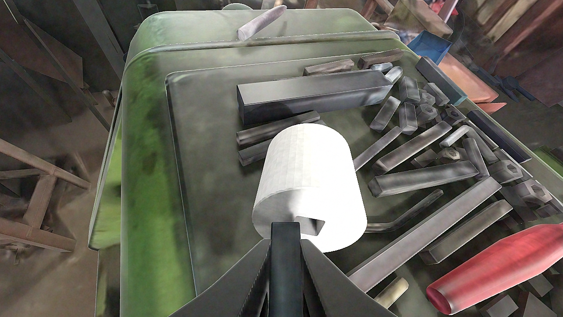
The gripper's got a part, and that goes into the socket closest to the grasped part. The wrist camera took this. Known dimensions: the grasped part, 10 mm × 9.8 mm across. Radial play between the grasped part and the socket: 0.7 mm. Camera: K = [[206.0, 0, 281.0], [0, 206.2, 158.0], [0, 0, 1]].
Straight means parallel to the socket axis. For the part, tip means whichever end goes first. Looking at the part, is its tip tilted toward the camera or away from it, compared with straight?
toward

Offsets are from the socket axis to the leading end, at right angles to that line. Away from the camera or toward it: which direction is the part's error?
Toward the camera.

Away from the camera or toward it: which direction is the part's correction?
Away from the camera.

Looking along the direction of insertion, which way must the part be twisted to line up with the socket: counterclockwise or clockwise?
clockwise

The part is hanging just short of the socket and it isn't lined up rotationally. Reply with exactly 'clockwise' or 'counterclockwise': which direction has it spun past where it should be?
counterclockwise

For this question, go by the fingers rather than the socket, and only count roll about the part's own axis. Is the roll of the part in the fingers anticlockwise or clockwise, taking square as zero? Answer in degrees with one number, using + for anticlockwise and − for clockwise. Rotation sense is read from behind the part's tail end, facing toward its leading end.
-1

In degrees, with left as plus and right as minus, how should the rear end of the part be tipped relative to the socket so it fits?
+5°

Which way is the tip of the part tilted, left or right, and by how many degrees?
Left, 5 degrees

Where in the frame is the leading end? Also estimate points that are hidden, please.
(285,226)

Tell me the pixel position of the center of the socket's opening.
(307,226)

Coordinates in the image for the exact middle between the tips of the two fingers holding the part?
(285,255)

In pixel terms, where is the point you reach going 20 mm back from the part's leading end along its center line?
(285,292)

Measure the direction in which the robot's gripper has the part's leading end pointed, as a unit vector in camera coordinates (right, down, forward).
[0.01, -0.80, 0.60]

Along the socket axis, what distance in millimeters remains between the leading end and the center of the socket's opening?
4 mm

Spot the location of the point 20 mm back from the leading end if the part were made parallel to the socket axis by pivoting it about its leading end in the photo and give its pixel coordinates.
(279,289)
